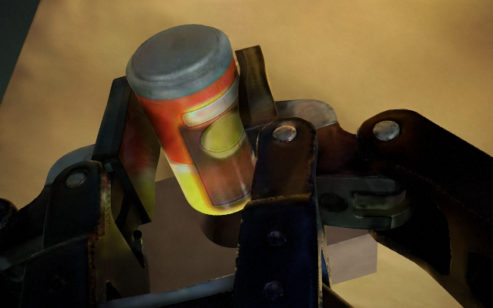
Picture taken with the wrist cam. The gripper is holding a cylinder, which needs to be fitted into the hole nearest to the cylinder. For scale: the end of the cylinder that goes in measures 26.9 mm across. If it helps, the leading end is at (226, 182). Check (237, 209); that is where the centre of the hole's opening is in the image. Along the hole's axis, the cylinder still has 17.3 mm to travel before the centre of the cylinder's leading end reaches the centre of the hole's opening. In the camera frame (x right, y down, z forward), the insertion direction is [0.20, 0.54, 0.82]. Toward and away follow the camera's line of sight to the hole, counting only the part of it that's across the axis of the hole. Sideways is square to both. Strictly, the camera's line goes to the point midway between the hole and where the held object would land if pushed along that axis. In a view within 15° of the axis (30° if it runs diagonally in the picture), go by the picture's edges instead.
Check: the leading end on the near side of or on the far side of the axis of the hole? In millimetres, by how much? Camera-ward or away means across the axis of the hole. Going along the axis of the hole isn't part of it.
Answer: 0 mm
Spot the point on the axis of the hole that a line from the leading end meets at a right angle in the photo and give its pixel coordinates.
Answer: (226, 184)
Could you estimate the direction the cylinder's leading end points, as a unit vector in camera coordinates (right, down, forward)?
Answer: [0.23, 0.69, 0.69]
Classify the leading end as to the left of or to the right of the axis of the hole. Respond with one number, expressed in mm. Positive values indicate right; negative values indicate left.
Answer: 0
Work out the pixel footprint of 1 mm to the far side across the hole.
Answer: 2.5
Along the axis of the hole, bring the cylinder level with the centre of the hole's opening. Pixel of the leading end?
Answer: (238, 207)
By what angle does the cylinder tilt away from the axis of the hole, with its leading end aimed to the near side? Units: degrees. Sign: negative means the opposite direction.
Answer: +11
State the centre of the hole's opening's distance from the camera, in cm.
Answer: 17.6 cm
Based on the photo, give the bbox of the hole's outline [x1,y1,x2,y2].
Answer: [197, 173, 279, 247]
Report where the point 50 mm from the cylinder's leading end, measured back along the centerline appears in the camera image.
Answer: (175, 51)
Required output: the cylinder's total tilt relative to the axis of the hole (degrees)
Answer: 11 degrees
